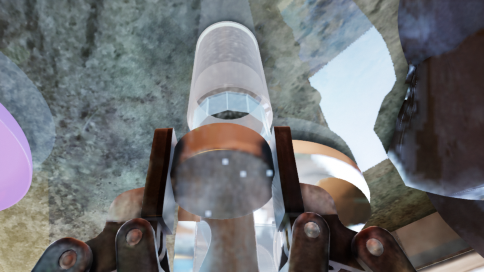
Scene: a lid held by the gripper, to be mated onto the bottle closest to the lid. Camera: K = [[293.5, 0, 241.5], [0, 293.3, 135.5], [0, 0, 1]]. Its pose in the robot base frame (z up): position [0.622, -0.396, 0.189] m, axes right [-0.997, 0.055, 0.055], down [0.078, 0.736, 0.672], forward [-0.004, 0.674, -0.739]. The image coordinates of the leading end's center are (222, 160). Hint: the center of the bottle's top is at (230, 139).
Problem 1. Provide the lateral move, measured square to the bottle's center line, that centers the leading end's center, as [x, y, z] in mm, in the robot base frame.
[-4.0, -1.1, 0.0]

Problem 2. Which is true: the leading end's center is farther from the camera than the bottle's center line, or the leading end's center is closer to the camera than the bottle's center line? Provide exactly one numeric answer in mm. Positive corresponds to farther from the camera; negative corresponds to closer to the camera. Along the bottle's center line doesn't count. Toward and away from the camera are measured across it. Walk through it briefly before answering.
Leading end at (222, 160), bottle at (230, 139)
Gap along the axis ≈ 11.7 mm
Pushed straight on, it lands at (222, 142)
Its miss has a component of 2.2 px farther from the camera
Scale that way ≈ 1.58 px/mm
Offset = 2.2 / 1.58 = 1.4 mm
=> 1.4

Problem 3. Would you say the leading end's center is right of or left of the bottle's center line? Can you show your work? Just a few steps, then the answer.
Leading end at (222, 160), bottle at (230, 139)
Gap along the axis ≈ 11.7 mm
Pushed straight on, it lands at (222, 142)
Its miss has a component of 8.5 px left
Scale that way ≈ 2.17 px/mm
Offset = 8.5 / 2.17 = 3.9 mm
=> left

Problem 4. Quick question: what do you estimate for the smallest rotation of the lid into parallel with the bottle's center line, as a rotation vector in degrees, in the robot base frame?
[-2, 0, 0]

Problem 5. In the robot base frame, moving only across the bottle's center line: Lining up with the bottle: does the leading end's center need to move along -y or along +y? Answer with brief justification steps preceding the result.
Move right ≈ 3.9 mm, along [-1.00, 0.07, 0.00]
Move farther from the camera ≈ -1.4 mm, along [0.07, 1.00, 0.00]
y: 3.9 × 0.07 + -1.4 × 1.0 = -1.1 mm
=> -y
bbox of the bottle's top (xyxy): [190, 107, 270, 166]
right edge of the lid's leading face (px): (271, 159)
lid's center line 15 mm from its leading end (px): (223, 187)
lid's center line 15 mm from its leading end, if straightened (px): (222, 188)
